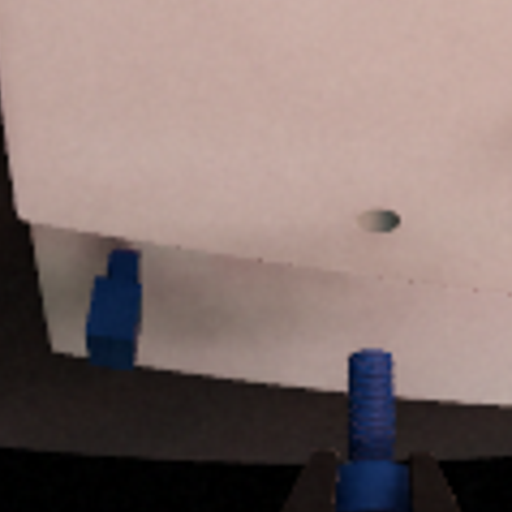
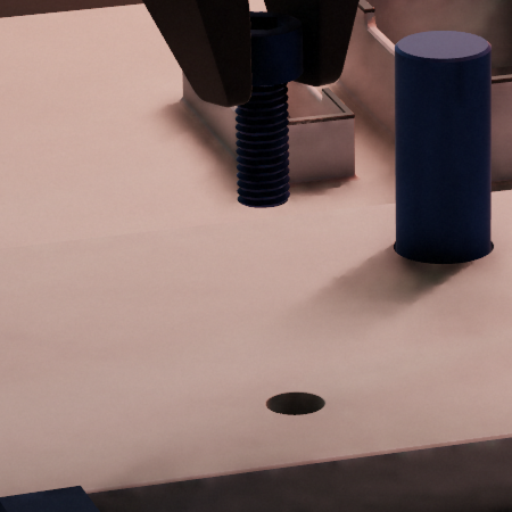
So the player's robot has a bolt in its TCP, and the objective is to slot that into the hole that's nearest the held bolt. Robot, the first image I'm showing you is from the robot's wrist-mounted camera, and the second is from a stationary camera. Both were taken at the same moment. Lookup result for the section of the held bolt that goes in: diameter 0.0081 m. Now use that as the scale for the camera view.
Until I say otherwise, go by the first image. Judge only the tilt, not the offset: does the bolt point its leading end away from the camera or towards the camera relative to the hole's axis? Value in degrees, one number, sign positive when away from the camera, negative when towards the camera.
0

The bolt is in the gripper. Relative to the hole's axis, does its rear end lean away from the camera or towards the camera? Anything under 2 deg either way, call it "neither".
neither

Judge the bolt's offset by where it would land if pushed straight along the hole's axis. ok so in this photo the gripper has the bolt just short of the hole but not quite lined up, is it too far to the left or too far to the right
too far to the left

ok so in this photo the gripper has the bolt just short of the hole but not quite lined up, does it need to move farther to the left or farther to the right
farther to the right

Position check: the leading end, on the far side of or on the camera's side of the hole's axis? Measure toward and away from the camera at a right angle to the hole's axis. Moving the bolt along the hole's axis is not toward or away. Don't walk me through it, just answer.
Camera's side

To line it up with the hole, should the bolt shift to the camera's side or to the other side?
the other side

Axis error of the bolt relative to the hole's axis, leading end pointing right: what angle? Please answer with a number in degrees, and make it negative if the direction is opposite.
0
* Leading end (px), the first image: [370, 358]
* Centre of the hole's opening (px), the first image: [377, 221]
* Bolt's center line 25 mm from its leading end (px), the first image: [371, 497]
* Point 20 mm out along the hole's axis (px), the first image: [379, 310]
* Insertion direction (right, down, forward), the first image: [0.01, -0.80, 0.60]
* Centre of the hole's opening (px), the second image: [295, 403]
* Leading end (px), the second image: [263, 200]
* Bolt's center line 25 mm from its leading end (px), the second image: [260, 44]
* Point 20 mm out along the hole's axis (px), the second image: [293, 282]
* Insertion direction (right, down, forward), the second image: [0.00, 0.93, 0.36]
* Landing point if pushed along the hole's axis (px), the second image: [266, 394]
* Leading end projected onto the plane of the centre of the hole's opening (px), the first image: [369, 206]

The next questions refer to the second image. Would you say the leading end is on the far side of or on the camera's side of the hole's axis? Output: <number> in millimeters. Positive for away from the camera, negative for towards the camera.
+3.7

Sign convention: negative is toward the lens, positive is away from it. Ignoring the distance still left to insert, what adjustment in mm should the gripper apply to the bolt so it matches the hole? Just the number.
-3.7
